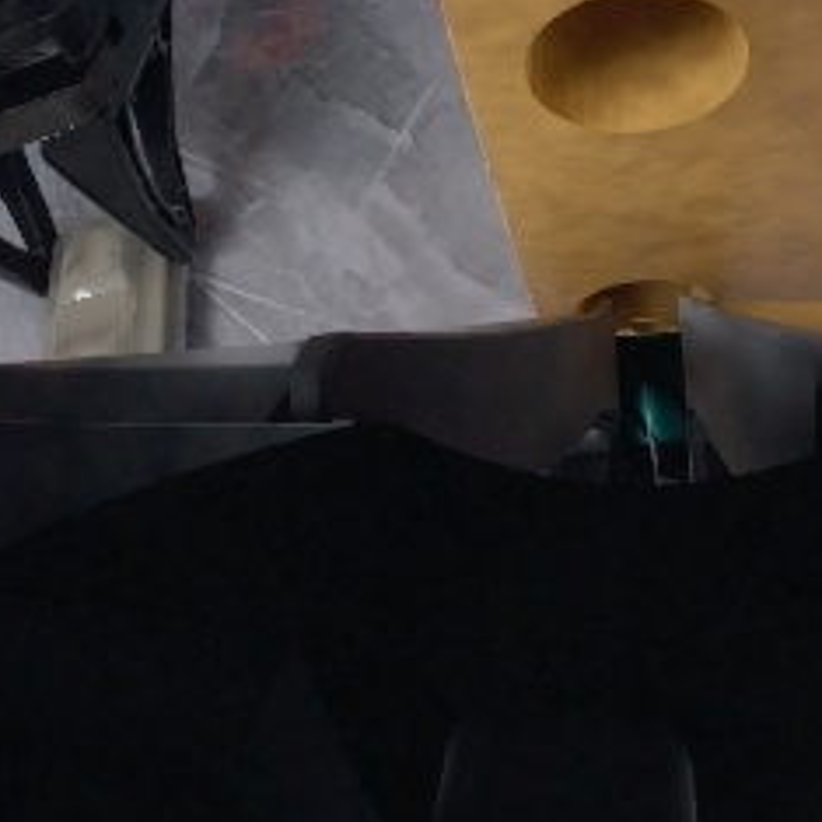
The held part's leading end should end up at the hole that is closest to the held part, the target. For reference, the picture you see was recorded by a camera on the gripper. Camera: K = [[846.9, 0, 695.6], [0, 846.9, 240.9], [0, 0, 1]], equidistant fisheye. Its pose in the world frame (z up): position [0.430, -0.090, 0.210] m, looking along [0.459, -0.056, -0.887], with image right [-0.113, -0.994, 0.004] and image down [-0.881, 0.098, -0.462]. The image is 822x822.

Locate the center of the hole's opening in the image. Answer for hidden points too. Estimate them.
[643, 309]
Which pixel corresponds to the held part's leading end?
[646, 319]
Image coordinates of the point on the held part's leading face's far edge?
[646, 316]
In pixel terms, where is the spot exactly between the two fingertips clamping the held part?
[649, 365]
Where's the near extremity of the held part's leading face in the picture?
[646, 323]
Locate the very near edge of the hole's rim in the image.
[641, 280]
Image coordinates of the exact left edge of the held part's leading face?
[601, 323]
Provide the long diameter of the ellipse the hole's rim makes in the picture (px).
138
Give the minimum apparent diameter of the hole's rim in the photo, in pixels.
54
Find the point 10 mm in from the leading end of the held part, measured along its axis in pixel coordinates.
[653, 407]
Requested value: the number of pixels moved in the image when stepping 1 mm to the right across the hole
8.8
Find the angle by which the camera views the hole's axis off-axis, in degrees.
67
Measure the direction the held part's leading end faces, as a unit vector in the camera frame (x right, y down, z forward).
[-0.07, -1.00, 0.02]
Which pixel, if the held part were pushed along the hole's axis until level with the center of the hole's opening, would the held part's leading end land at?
[645, 307]
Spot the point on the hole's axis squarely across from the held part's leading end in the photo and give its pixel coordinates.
[645, 322]
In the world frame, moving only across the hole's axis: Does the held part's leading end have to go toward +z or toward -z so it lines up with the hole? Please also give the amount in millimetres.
0.6 mm -z
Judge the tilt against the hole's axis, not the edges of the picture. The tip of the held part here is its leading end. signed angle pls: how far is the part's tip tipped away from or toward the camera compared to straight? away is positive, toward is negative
-27°
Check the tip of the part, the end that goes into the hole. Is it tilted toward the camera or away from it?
Toward the camera
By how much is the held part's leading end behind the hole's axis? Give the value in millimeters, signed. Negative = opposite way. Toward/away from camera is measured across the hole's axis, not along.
-0.6
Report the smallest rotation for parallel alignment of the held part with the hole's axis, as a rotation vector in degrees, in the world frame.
[0, 27, 2]
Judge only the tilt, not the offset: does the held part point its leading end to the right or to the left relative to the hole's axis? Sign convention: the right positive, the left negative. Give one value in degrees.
+1
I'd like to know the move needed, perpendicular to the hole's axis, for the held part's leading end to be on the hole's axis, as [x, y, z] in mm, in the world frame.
[0.0, 0.2, -0.6]
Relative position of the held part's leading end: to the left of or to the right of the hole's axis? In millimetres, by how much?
0.2 mm right
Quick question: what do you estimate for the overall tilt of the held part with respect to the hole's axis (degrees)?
27
